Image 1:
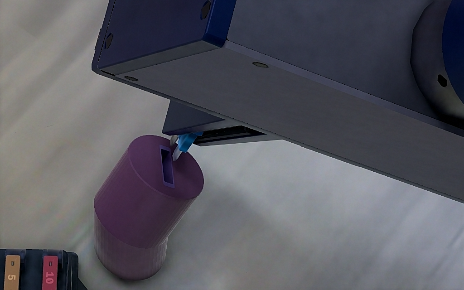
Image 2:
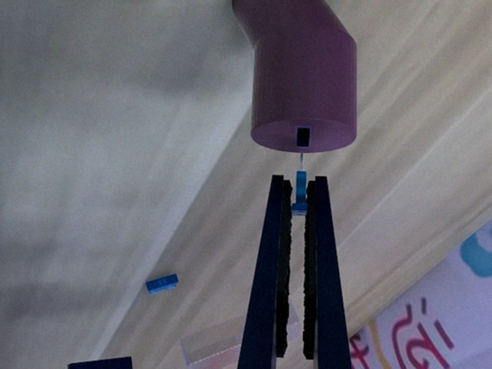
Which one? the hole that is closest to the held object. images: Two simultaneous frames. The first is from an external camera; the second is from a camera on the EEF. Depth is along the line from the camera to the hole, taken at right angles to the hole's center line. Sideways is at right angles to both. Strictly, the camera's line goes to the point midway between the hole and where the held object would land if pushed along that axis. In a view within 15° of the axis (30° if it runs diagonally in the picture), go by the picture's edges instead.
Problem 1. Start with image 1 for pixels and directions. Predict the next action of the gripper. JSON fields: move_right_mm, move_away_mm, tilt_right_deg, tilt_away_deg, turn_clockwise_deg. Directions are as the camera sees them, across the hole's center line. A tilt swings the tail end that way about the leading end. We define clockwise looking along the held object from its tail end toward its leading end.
{"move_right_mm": 1.8, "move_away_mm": -4.2, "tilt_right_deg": 3, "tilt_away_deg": -5, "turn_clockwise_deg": -1}
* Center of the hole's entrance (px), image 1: (167, 166)
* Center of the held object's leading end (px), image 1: (172, 151)
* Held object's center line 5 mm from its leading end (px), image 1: (178, 141)
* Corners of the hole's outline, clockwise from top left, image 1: (160, 148), (169, 151), (173, 184), (164, 181)
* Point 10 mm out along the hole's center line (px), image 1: (179, 149)
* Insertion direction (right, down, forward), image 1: [-0.49, 0.67, 0.56]
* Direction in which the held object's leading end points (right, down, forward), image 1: [-0.48, 0.73, 0.49]
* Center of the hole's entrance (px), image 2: (303, 137)
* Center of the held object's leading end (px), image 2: (301, 155)
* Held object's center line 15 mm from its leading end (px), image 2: (300, 201)
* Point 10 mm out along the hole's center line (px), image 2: (302, 168)
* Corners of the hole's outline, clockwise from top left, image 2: (296, 127), (310, 128), (308, 146), (296, 146)
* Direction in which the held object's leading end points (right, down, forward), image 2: [0.04, -0.99, 0.14]
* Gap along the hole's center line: 4.4 mm
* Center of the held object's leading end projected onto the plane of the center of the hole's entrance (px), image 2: (301, 142)
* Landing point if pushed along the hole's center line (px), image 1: (166, 158)
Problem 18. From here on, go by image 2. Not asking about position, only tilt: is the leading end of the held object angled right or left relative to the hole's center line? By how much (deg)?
0 degrees
